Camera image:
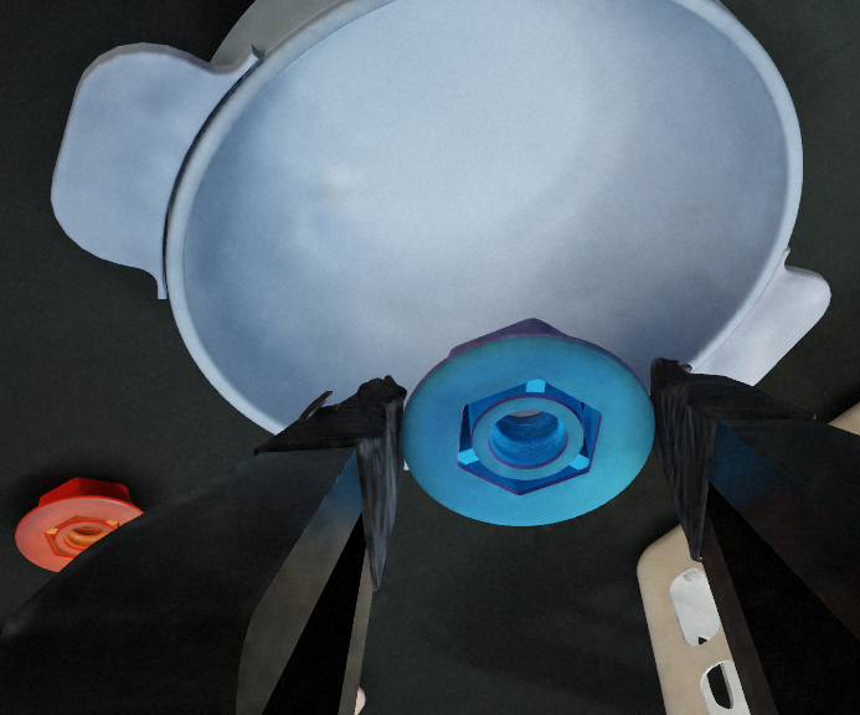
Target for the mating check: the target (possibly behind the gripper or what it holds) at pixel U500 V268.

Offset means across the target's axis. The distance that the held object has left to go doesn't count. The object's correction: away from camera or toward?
Away from the camera.
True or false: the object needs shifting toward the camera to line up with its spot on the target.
False
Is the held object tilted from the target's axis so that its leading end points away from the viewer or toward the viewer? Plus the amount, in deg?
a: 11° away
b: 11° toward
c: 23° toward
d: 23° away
a
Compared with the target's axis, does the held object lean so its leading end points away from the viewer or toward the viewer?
Away
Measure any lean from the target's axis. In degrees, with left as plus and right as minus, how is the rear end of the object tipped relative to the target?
+8°
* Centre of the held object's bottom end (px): (522, 387)
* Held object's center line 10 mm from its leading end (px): (527, 431)
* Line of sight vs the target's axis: 43°
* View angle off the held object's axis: 40°
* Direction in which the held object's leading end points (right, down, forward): [-0.03, -0.61, 0.79]
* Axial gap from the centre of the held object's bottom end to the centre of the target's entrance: 37.6 mm
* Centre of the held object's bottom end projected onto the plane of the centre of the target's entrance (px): (471, 236)
